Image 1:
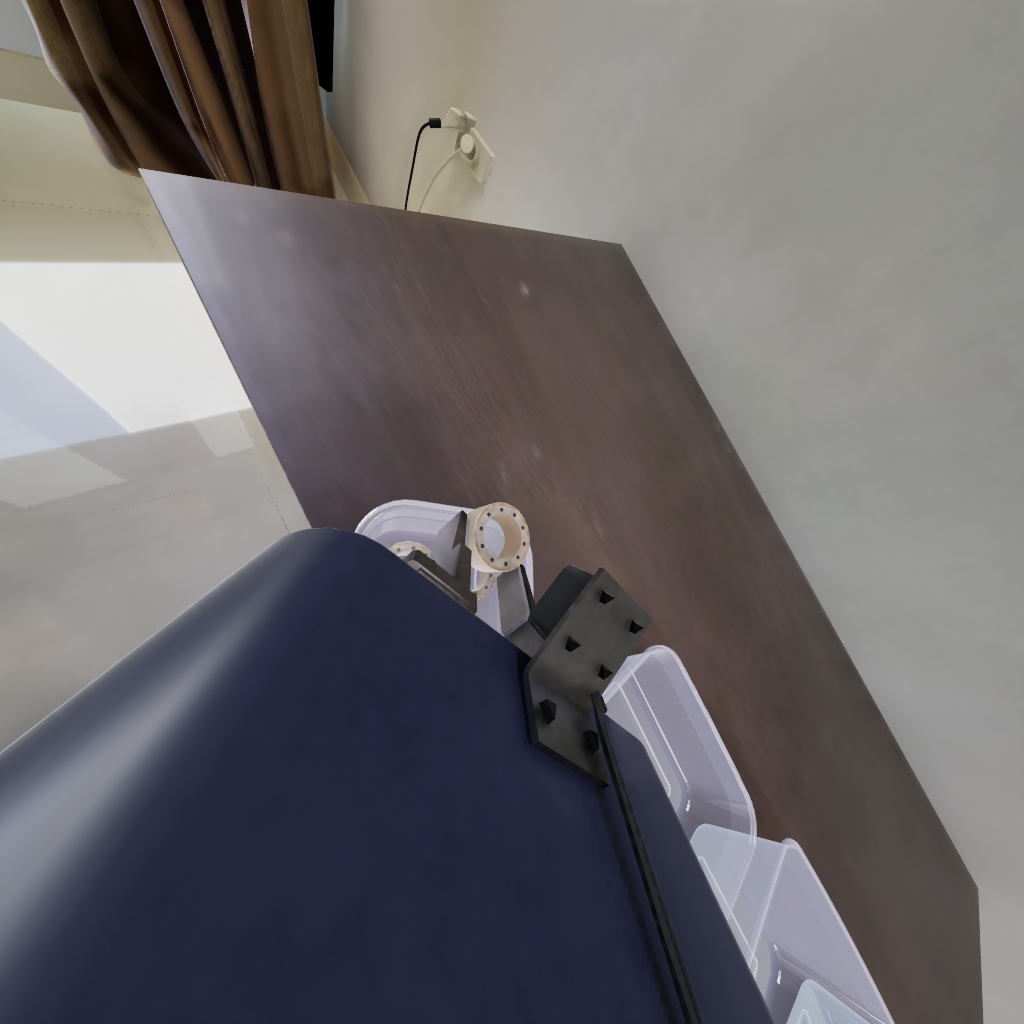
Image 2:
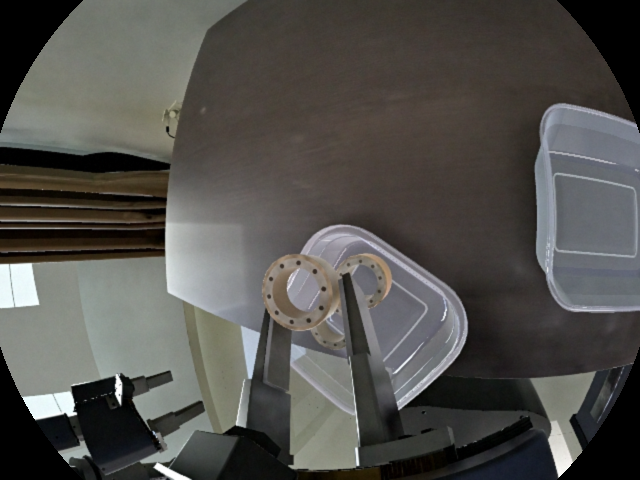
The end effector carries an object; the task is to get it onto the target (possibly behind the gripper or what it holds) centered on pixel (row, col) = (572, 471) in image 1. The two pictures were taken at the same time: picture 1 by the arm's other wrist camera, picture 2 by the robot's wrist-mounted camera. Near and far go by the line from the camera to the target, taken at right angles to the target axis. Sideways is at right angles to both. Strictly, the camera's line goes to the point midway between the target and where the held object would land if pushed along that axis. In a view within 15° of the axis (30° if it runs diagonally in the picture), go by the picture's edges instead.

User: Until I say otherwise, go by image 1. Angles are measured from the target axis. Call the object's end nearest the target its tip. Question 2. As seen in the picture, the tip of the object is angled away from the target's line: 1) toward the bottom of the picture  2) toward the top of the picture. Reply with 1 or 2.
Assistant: 2
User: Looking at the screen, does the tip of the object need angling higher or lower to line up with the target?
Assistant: Lower
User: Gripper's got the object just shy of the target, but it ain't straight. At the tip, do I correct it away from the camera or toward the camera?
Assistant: Away
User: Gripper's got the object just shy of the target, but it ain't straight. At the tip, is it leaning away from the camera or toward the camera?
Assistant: Toward
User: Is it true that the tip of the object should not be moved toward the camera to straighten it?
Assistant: Yes
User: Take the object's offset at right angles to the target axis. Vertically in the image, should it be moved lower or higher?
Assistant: Lower
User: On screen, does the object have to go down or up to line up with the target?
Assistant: Down
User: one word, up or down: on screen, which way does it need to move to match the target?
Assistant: down
